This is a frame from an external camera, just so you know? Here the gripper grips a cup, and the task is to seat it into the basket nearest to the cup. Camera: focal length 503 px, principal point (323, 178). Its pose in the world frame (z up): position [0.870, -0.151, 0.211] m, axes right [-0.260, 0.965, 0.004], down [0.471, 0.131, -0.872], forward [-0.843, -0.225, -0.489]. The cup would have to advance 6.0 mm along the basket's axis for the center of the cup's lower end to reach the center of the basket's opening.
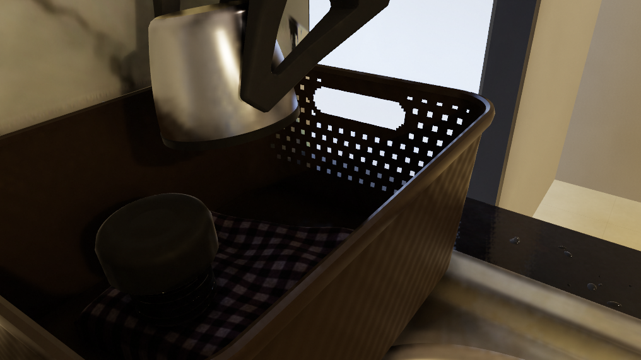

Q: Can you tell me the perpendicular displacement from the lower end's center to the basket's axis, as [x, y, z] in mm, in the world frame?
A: [2.9, 0.4, 0.0]

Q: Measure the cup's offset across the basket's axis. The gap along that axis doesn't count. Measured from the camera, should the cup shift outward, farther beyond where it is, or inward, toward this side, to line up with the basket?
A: Inward

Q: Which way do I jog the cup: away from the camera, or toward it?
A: toward

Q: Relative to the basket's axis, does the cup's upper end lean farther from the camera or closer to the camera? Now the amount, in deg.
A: 6 degrees farther

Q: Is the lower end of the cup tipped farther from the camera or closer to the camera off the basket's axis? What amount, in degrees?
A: 6 degrees closer

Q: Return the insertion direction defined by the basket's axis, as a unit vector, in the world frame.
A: [0.00, 0.00, -1.00]

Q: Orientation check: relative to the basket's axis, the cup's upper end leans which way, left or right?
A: Left

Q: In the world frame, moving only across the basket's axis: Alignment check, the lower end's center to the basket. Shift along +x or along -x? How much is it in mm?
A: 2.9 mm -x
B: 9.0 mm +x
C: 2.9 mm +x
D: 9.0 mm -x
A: C

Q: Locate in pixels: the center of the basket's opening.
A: (231, 138)

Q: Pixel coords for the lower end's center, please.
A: (232, 124)

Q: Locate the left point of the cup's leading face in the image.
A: (163, 138)

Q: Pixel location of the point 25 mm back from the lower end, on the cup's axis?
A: (219, 72)

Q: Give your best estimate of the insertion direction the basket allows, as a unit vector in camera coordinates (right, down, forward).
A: [0.00, 0.87, 0.49]

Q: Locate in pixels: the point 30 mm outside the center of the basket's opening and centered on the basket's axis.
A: (225, 77)

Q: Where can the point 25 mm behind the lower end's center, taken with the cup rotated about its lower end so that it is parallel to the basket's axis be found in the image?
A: (227, 72)

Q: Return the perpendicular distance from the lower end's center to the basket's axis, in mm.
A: 3.0
